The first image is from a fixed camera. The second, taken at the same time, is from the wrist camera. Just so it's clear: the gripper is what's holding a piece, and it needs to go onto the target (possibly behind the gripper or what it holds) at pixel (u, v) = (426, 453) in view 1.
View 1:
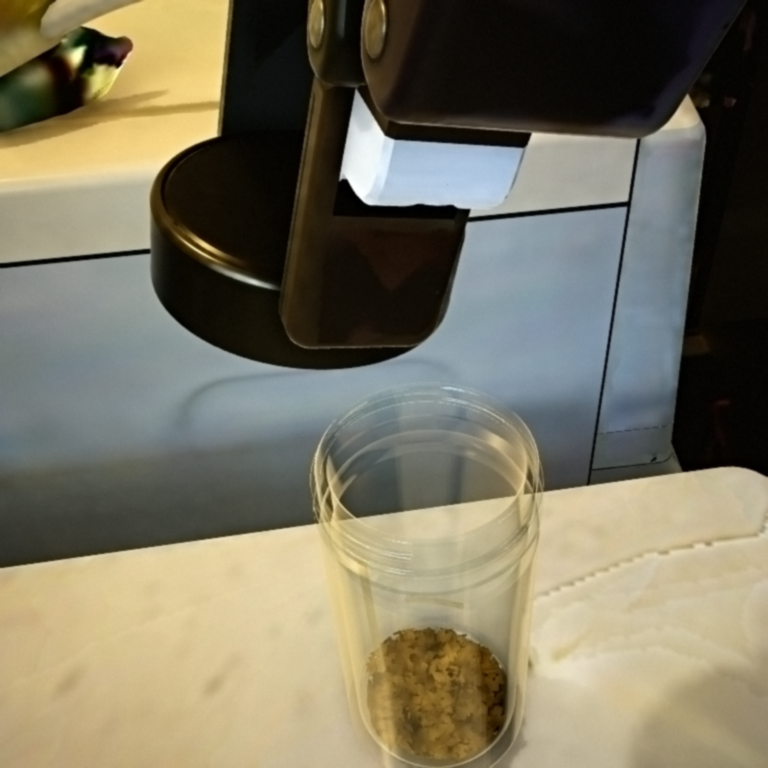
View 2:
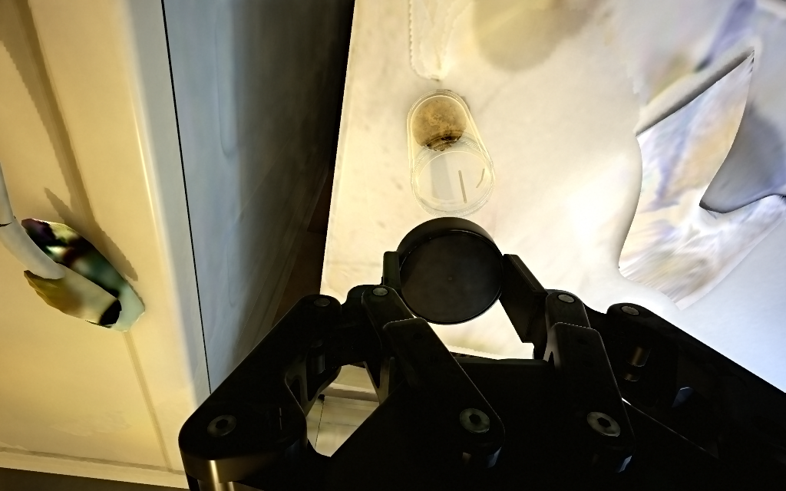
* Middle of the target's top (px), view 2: (454, 186)
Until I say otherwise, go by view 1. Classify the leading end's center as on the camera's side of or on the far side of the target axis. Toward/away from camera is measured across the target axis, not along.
Far side
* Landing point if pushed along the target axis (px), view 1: (327, 456)
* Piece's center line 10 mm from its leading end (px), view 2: (448, 276)
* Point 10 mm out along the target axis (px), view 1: (425, 417)
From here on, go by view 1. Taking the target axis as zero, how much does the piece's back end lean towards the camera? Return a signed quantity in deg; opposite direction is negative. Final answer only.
-1
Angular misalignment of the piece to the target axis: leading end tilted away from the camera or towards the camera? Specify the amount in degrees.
Towards, 1°
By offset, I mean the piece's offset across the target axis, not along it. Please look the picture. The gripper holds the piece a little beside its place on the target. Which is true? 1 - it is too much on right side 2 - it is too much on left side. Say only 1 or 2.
2
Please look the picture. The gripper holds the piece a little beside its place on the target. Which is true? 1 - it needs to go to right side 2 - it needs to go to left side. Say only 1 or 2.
1
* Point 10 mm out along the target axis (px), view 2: (456, 196)
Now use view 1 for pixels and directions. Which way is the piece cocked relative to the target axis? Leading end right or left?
Left
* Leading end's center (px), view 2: (445, 265)
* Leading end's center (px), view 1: (303, 274)
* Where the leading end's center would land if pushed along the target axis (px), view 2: (439, 215)
